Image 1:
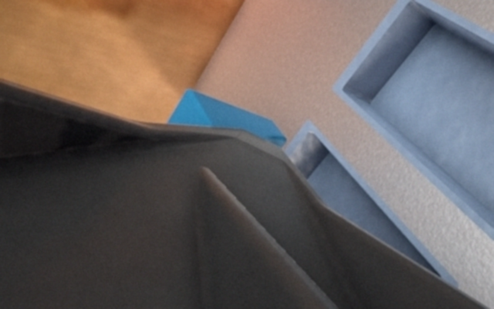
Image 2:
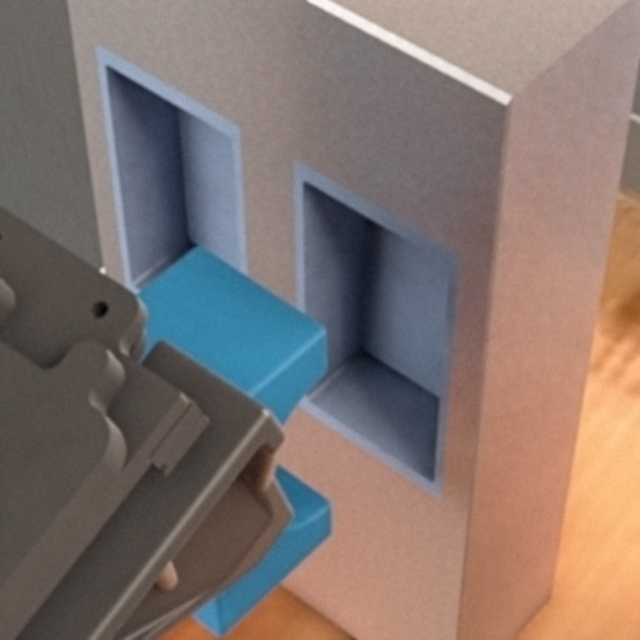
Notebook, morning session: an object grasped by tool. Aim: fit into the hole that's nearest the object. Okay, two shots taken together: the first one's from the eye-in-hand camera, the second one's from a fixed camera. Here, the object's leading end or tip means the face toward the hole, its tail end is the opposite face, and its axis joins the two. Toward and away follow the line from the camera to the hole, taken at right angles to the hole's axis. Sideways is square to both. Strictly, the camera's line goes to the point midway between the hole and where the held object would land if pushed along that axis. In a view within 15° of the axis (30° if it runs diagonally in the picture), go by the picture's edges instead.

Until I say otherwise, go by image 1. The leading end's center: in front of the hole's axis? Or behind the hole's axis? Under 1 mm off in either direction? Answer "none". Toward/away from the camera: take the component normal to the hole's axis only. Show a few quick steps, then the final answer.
Image 1: leading end at [290, 227], hole at [331, 228]
Image 2: leading end at [269, 395], hole at [371, 338]
Let g be the gap along the axis, d the offset away from image 1's camera, and s the offset downward in image 1
s ≈ 0.5 mm
In image 1 it looks 10.4 mm out along the axis: 0.57 g + 0.82 d = 10.4
In image 2 it looks 20.6 mm out along the axis: 0.85 g + 0.14 d - 0.5 s = 20.6
Solving: g = 25.3 mm, d = -4.9 mm
=> in front
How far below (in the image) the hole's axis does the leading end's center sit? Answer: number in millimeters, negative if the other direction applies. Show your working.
Leading end at [290, 227], hole at [331, 228]
Gap along the axis ≈ 25.2 mm
Pushed straight in, it lands at [344, 231]
Its miss has a component of 1.6 px toward the bottom of the picture
Scale that way ≈ 3.26 px/mm
Offset = 1.6 / 3.26 = 0.5 mm
=> 0.5
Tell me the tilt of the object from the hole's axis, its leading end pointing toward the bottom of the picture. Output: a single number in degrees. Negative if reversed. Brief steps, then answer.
Leading end at [290, 227]
10 mm back along its center line: [264, 224]
If it were straight, that would be at [264, 225]
The difference has a component of 1.3 px toward the top of the picture
At about 4.12 px/mm, that's 1.3 / 4.12 = 0.3 mm
Its tail end leans asin(0.3 / 10) = 2° that way, so its leading end points toward the bottom of the picture
=> 2
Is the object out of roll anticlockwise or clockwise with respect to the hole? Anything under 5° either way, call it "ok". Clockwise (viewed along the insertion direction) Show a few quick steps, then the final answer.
Across its leading end, its midline runs from [258, 264] to [326, 186]
Matched to the hole, that would run from [258, 263] to [326, 186]
So it's rolled about 0°
=> ok
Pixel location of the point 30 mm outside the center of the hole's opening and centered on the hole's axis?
[265, 223]
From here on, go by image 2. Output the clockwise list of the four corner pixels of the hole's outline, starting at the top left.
[302, 178], [449, 264], [434, 484], [306, 399]
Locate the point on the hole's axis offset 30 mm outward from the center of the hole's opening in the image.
[265, 433]
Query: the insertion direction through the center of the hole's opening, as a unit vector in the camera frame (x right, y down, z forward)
[0.65, -0.56, 0.51]
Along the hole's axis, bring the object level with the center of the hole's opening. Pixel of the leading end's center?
[358, 317]
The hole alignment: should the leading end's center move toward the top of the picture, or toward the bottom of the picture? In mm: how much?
4.6 mm down
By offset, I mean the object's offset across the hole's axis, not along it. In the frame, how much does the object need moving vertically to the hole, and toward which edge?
4.6 mm, toward the bottom edge
